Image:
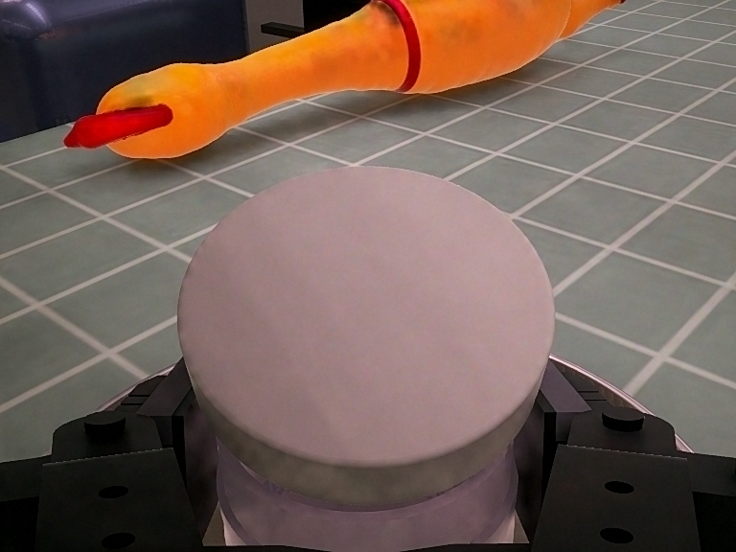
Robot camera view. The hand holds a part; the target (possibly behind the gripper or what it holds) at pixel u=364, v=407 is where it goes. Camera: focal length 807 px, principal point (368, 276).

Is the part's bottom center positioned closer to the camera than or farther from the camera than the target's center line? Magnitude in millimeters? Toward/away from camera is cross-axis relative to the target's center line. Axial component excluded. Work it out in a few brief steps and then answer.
Bottom at (366, 339), target at (364, 407)
Gap along the axis ≈ 9.5 mm
Pushed straight on, it lands at (367, 390)
Its miss has a component of 17.3 px farther from the camera
Scale that way ≈ 4.08 px/mm
Offset = 17.3 / 4.08 = 4.2 mm
Answer: 4.2 mm farther

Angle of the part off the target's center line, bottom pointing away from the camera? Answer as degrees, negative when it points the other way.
+21

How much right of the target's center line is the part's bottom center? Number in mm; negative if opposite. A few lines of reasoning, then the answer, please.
Bottom at (366, 339), target at (364, 407)
Gap along the axis ≈ 9.5 mm
Pushed straight on, it lands at (367, 390)
Its miss has a component of 3.3 px right
Scale that way ≈ 6.46 px/mm
Offset = 3.3 / 6.46 = 0.5 mm
Answer: +0.5

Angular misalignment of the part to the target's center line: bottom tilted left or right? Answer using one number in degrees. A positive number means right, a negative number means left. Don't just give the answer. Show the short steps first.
Bottom at (366, 339)
10 mm back along its center line: (366, 299)
If it were straight, that would be at (364, 282)
The difference has a component of 1.0 px right
At about 6.98 px/mm, that's 1.0 / 6.98 = 0.1 mm
Its top leans asin(0.1 / 10) = 1° that way, so its bottom points left
Answer: -1

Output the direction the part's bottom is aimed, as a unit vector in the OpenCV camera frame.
[0.00, 0.64, 0.77]

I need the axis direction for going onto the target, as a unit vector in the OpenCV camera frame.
[0.02, 0.87, 0.50]

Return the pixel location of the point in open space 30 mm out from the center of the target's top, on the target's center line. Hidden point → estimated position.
(359, 231)

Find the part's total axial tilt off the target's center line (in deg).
21
